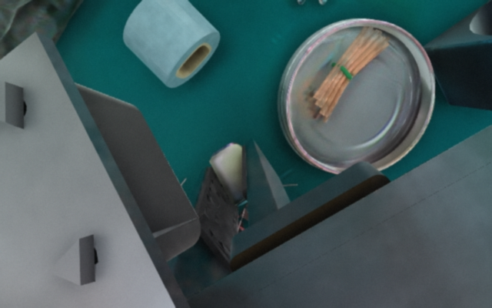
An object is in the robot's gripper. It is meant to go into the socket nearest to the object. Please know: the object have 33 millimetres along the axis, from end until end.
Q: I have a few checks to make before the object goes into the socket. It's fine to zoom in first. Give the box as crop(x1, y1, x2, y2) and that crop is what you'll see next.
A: crop(70, 0, 290, 220)
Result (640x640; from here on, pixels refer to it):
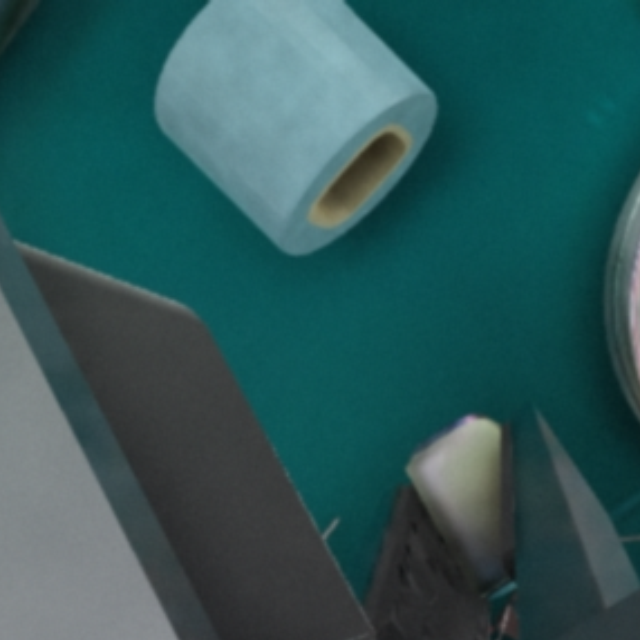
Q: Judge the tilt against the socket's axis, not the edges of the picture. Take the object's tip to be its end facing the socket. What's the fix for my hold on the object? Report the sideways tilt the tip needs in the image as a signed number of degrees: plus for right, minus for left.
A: -13.6°
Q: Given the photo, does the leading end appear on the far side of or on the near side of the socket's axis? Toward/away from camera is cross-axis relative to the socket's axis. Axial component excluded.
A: Far side
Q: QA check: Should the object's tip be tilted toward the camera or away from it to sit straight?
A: The tip should be tilted 15.1° toward the camera.
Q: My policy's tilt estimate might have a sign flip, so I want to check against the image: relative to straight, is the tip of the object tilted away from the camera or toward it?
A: The tip is tilted away from the camera.
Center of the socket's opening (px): (362, 178)
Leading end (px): (448, 437)
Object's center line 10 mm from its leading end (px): (479, 490)
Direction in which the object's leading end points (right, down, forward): [-0.50, -0.84, 0.22]
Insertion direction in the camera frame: [-0.71, -0.71, -0.03]
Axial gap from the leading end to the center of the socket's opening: 37 mm
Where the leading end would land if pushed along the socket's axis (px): (283, 271)
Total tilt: 20.2°
